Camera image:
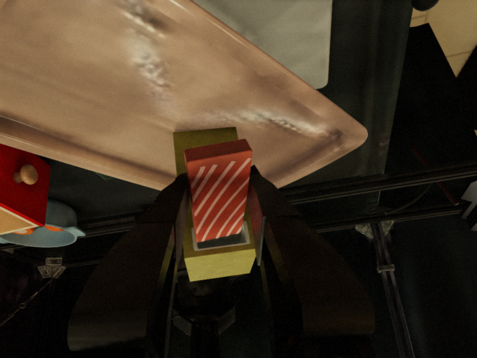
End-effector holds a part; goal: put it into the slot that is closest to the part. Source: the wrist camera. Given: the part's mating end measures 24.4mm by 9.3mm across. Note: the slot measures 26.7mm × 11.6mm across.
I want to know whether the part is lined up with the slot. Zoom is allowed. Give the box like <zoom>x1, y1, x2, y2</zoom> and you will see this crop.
<zoom>160, 140, 290, 270</zoom>
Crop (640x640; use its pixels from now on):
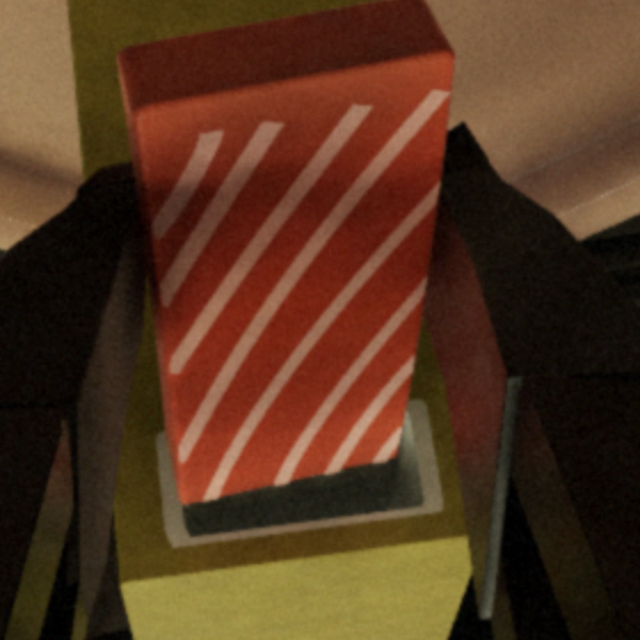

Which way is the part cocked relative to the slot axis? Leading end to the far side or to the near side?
near side

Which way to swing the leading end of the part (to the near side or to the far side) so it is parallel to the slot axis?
far side

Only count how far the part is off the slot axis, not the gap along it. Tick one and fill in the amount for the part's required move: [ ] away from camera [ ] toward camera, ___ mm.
Toward camera, 1.5 mm

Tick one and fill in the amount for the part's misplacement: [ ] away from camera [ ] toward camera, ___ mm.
Away from camera, 1.5 mm

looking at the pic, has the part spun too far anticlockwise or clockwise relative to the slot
anticlockwise

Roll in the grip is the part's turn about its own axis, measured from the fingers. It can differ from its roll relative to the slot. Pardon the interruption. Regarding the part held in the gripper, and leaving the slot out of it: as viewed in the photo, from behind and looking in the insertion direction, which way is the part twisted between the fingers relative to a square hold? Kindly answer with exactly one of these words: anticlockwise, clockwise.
anticlockwise

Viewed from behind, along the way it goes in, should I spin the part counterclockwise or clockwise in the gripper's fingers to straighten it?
clockwise
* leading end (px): (281,448)
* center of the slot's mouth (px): (299,471)
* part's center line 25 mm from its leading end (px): (282,353)
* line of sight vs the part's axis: 22 degrees
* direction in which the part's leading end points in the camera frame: [-0.05, 0.50, 0.87]
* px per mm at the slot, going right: 9.0
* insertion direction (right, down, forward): [-0.06, 0.46, 0.88]
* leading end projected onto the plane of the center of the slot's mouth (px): (281,457)
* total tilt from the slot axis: 2 degrees
